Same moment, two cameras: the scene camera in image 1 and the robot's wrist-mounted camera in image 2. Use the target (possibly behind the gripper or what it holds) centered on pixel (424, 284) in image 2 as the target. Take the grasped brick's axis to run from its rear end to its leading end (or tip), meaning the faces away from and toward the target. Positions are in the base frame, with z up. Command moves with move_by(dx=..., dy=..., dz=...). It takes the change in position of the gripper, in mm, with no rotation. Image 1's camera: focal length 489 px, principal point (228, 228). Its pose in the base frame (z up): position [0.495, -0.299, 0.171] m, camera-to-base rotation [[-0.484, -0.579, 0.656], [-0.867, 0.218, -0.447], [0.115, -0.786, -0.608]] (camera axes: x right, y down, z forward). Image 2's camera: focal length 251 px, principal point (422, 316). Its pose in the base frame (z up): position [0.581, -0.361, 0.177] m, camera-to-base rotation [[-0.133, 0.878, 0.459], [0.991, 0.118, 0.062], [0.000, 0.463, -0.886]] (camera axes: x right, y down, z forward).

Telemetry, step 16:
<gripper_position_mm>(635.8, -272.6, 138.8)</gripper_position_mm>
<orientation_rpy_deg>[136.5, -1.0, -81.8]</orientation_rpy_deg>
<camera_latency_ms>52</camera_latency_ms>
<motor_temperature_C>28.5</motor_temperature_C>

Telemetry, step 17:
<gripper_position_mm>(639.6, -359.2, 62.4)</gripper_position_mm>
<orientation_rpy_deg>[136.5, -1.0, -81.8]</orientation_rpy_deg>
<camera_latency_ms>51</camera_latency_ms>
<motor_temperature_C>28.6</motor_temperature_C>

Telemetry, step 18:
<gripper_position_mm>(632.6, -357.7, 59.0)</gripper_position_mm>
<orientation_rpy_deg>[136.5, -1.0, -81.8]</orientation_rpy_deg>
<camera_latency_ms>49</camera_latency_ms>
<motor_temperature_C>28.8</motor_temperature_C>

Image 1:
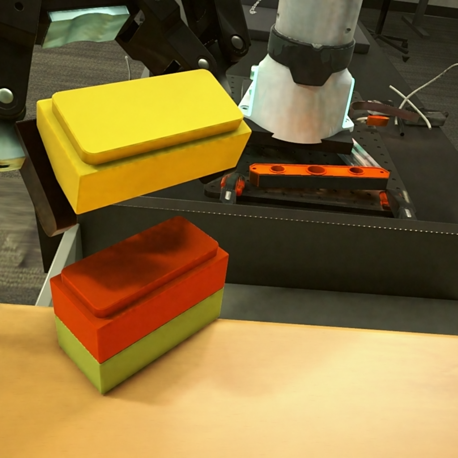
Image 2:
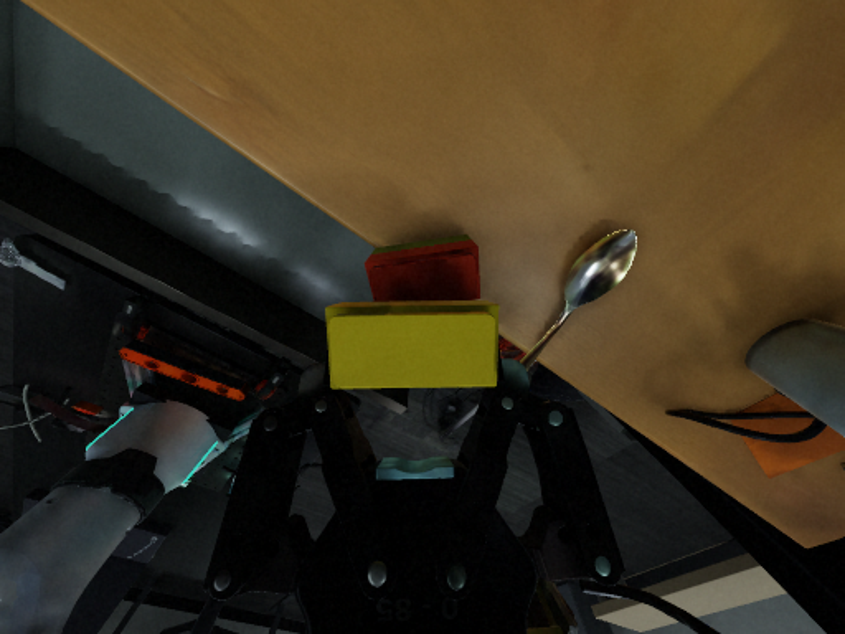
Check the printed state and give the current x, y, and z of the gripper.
(632.6, -357.7, 59.0)
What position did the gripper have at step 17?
(639.6, -359.2, 62.4)
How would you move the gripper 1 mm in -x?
move_by(dx=-1.0, dy=0.0, dz=0.0)
